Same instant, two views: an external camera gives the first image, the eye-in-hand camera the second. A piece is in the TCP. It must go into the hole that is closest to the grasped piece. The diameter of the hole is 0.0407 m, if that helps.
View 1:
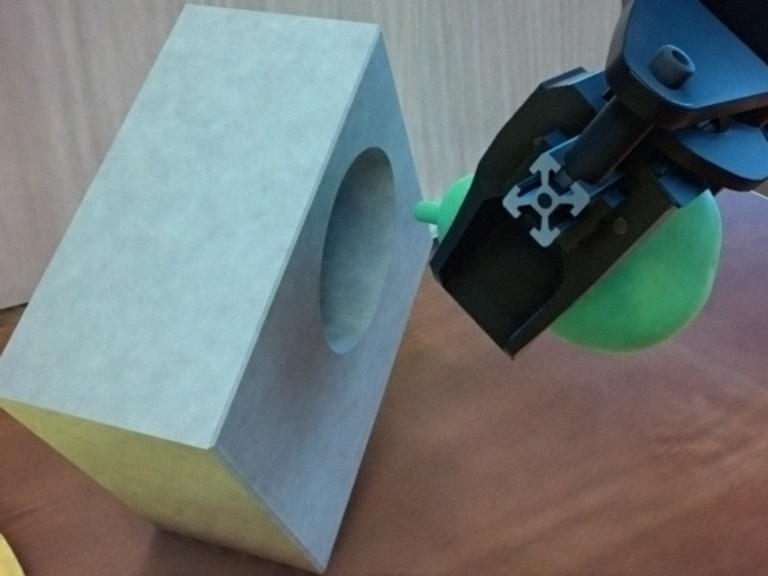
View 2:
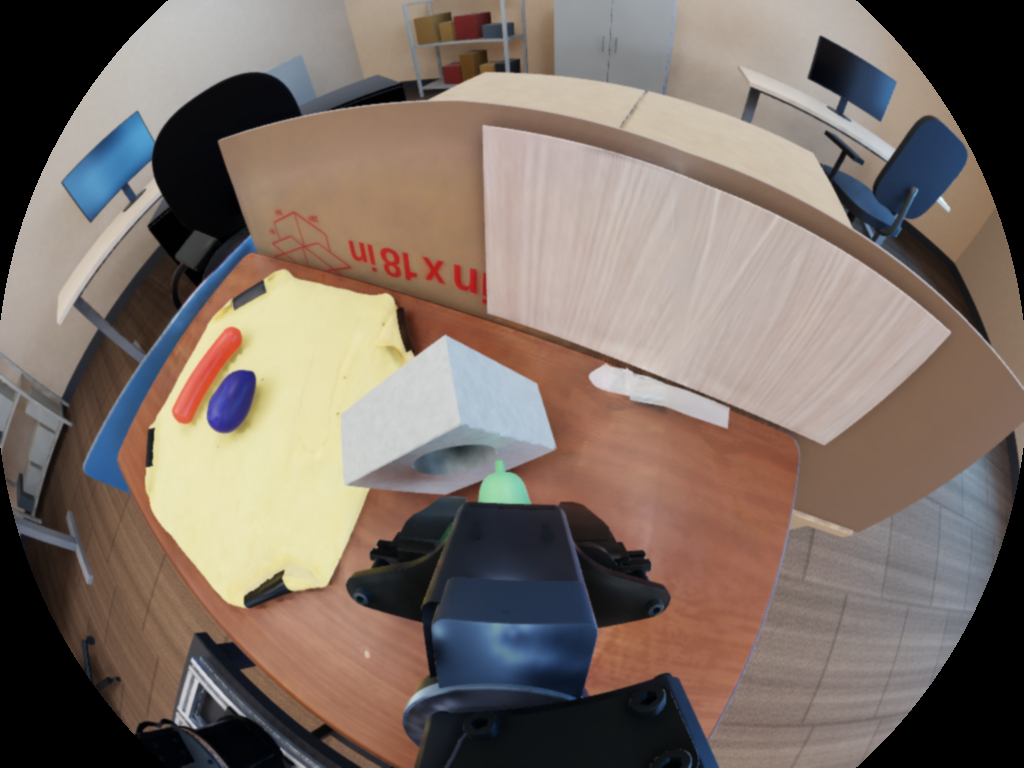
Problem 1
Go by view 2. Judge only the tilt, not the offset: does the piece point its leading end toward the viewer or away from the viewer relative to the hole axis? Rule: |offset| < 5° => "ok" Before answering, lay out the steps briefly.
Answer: If it were straight, the piece would be seen about 74° from end-on
It's seen about 72° from end-on
Its tail end leans 74 - 72 = 2° toward the viewer, so its leading end points away from the viewer
So: ok
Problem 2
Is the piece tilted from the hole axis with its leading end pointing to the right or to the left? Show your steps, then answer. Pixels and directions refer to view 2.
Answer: Leading end at (499, 460)
10 mm back along its center line: (501, 481)
If it were straight, that would be at (504, 481)
The difference has a component of 2.7 px to the left
At about 2.23 px/mm, that's 2.7 / 2.23 = 1.2 mm
Its tail end leans asin(1.2 / 10) = 7° that way, so its leading end points to the right
So: right
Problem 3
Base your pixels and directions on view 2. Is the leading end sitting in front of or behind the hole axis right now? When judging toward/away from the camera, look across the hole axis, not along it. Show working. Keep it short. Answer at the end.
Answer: View 2: leading end at (499, 460), hole at (455, 461)
View 1: leading end at (416, 210), hole at (360, 250)
Let g be the gap along the axis, d the offset away from view 2's camera, and s the offset to the right in view 2
s ≈ 19.9 mm
In view 2 it looks 3.4 mm out along the axis: 0.95 g + 0.3 d - 0.02 s = 3.4
In view 1 it looks -10.2 mm across the axis (down is positive): 0.91 d - 0.4 s = -10.2
Solving: g = 4.8 mm, d = -2.5 mm
So: in front
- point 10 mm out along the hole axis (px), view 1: (409, 258)
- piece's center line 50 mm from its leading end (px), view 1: (656, 255)
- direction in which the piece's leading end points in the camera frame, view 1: [-0.89, -0.20, 0.41]
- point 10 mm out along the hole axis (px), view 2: (459, 481)
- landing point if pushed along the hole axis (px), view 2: (496, 451)
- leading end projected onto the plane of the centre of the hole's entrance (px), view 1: (395, 207)
